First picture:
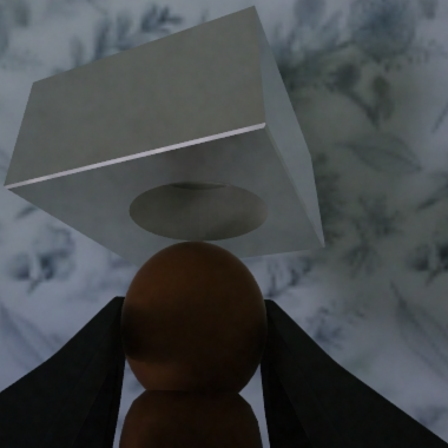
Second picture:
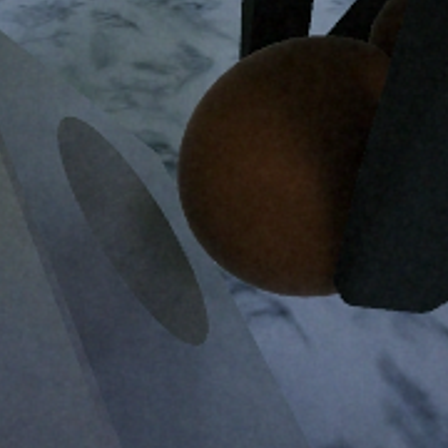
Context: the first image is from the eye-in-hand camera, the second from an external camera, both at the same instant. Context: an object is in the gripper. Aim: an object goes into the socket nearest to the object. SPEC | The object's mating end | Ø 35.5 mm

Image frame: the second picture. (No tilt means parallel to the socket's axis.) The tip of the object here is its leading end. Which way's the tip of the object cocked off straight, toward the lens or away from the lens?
Toward
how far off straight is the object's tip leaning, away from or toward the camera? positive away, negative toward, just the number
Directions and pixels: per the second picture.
-2°
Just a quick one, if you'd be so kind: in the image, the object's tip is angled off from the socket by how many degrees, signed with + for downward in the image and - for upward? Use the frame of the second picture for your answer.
-3°
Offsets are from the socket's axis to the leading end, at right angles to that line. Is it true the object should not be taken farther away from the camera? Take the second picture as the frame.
Yes
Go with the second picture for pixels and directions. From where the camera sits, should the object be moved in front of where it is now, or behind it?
in front
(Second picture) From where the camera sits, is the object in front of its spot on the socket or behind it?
behind
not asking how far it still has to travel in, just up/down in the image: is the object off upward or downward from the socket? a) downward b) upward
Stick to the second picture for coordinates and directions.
a
